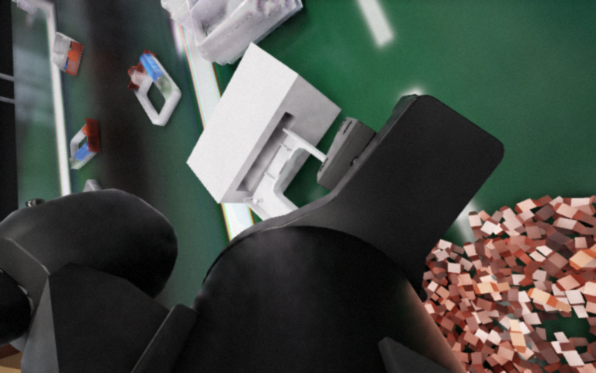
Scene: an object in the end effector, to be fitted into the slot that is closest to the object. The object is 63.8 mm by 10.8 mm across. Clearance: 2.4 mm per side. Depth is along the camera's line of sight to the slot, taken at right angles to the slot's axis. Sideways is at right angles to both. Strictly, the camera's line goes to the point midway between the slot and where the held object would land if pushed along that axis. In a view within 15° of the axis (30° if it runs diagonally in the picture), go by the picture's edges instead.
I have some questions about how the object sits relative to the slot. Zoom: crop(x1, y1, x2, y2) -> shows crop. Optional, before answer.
crop(190, 50, 360, 220)
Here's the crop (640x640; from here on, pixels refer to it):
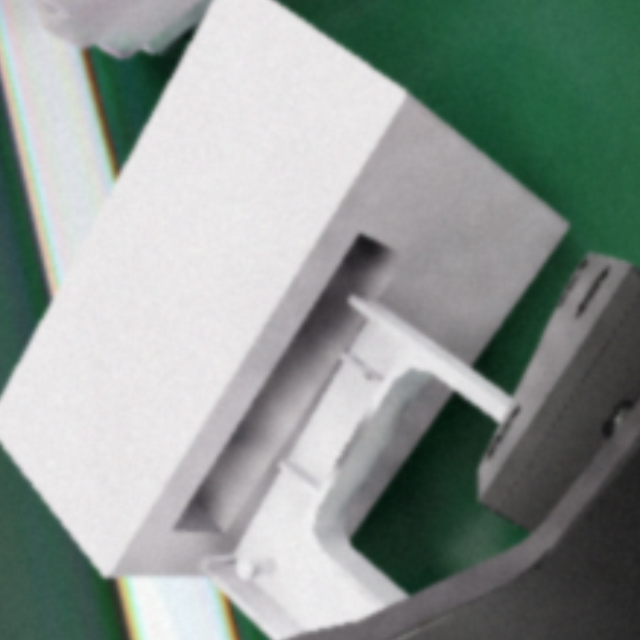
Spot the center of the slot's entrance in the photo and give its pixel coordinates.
(286, 396)
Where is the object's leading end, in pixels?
(287, 439)
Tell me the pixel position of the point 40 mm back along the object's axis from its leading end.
(433, 561)
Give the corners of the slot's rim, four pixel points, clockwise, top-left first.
(359, 231), (406, 256), (224, 533), (170, 530)
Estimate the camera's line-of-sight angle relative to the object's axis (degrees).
60.0 degrees
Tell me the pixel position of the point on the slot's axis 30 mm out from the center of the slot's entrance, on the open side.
(384, 492)
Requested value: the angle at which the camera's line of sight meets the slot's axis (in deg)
54.2 degrees
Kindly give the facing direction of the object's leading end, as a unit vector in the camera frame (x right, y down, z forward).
[-0.72, -0.59, 0.37]
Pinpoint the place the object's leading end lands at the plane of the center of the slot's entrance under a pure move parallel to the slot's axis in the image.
(279, 432)
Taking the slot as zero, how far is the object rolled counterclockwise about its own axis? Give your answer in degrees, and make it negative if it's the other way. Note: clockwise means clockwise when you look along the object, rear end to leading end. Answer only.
1.4
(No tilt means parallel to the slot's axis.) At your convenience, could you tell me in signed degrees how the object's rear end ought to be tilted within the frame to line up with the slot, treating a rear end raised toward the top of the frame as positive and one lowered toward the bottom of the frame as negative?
-4.9°
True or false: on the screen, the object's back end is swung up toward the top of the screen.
True
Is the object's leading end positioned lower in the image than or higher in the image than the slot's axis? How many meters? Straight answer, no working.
Lower, 0.0059 m
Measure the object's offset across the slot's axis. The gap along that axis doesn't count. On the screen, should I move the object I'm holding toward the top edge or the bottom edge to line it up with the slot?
top
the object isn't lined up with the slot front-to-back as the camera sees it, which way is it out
back, away from the camera
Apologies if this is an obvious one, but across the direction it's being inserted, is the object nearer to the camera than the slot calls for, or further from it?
further
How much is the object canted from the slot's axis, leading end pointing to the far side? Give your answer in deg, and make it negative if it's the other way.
-3.9
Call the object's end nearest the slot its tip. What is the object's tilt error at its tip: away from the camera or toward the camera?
The tip is off by 3.9° toward the camera.
